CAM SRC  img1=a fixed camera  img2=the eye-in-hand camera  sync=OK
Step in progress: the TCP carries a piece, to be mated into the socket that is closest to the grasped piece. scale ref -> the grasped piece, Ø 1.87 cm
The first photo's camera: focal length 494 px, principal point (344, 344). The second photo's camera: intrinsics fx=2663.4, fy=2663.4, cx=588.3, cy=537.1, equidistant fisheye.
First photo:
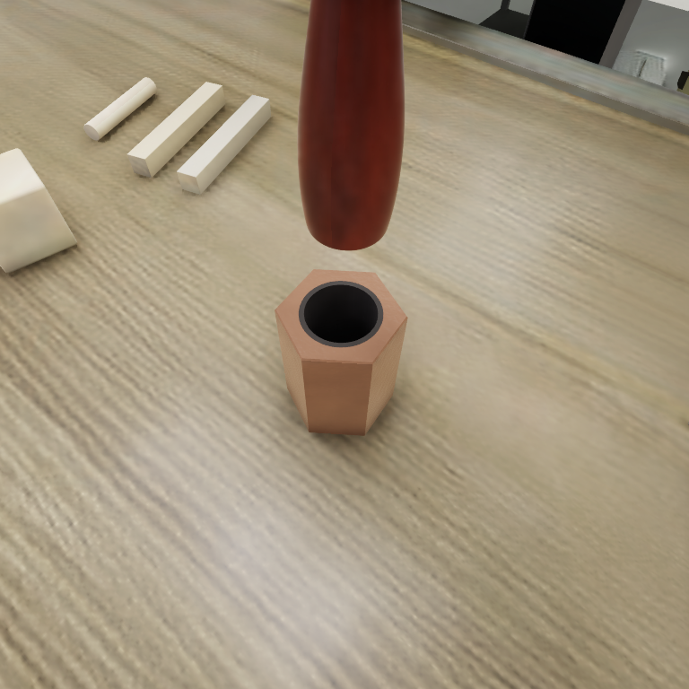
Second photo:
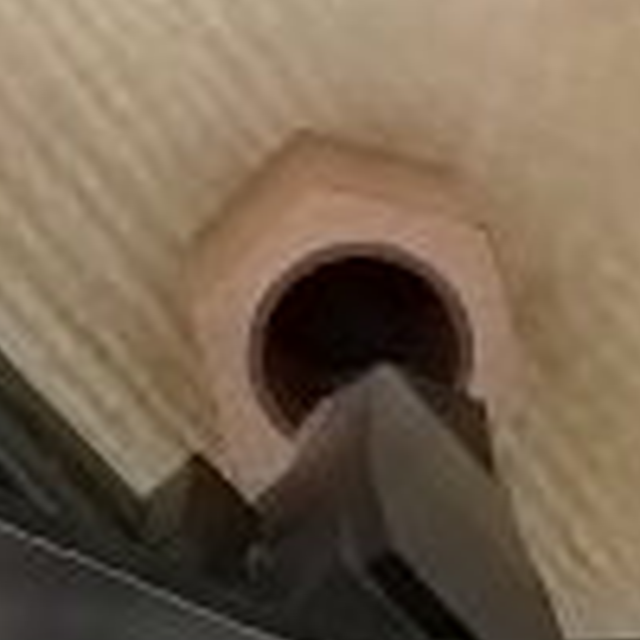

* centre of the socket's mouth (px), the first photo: (341, 312)
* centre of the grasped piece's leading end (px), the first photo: (347, 223)
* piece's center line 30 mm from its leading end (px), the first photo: (353, 76)
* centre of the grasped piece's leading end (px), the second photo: (385, 469)
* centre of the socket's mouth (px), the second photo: (360, 354)
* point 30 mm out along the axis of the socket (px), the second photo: (379, 425)
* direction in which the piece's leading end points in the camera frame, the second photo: [-0.15, -0.29, 0.95]
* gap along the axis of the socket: 33.3 mm
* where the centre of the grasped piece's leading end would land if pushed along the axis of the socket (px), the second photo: (364, 385)
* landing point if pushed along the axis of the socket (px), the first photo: (344, 321)
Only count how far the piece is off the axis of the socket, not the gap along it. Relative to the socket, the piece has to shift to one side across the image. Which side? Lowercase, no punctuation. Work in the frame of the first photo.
left
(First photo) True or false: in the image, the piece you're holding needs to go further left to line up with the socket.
True
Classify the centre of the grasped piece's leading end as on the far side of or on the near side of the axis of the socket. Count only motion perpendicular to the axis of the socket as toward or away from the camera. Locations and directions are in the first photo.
near side
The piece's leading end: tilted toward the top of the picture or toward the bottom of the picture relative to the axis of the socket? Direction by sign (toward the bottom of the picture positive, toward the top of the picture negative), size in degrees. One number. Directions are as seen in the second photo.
-1
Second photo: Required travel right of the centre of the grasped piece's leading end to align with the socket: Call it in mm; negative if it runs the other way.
-0.3
